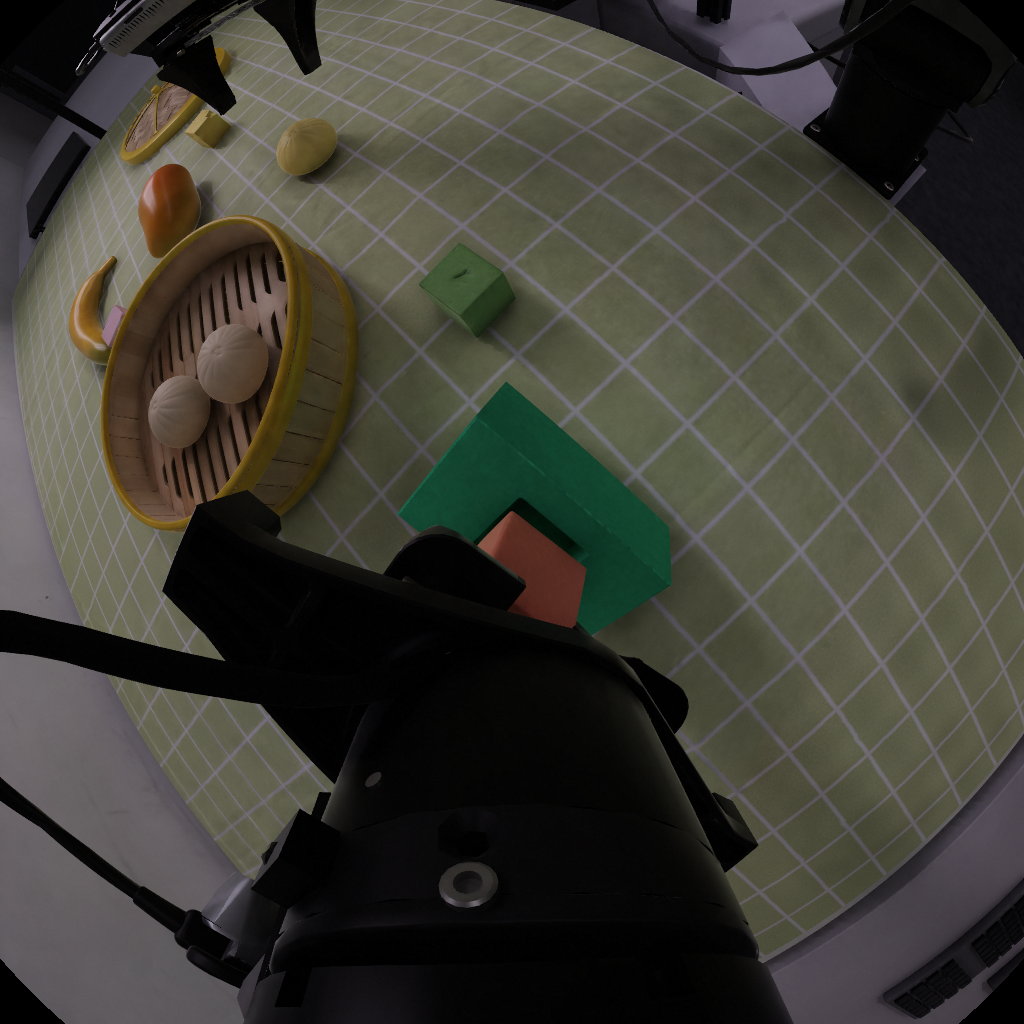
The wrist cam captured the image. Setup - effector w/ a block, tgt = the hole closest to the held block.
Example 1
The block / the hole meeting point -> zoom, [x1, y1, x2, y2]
[400, 400, 630, 630]
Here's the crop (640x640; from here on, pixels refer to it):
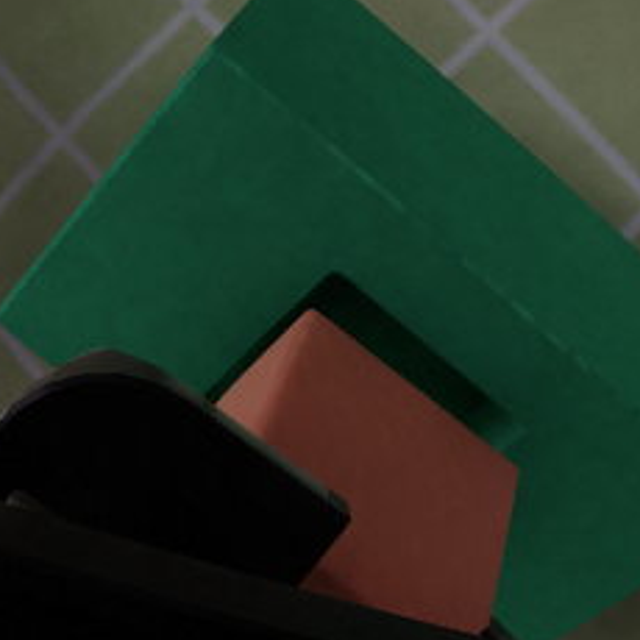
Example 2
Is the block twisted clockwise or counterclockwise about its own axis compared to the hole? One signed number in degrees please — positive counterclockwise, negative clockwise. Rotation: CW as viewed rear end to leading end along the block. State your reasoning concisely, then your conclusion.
Across its leading end, its midline runs from [231, 386] to [436, 539]
Matched to the hole, that would run from [234, 384] to [433, 541]
So it's rolled about 2° counterclockwise
Answer: 2
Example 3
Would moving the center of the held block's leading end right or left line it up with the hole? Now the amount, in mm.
left, 0.1 mm
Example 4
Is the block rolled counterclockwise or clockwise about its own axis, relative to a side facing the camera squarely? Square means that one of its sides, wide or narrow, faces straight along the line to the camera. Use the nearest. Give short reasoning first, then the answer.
Across its leading end, its midline runs from [231, 386] to [436, 539]
Square to the camera, that would run from [212, 419] to [459, 510]
So it's rolled about 22° clockwise
Answer: clockwise
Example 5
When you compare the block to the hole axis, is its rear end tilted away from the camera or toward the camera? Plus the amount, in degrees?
0°
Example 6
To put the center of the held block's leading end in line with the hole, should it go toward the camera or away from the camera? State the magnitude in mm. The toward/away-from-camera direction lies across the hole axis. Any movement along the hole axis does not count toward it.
away, 6.8 mm
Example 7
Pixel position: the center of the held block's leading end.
[336, 465]
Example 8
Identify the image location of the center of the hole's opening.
[351, 422]
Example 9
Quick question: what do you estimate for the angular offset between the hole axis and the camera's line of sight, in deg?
40°
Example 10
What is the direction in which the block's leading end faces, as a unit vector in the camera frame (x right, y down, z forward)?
[0.25, -0.53, 0.81]
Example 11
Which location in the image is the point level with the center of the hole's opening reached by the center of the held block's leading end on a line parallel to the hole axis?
[364, 387]
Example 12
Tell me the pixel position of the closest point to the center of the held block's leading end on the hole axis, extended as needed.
[322, 500]
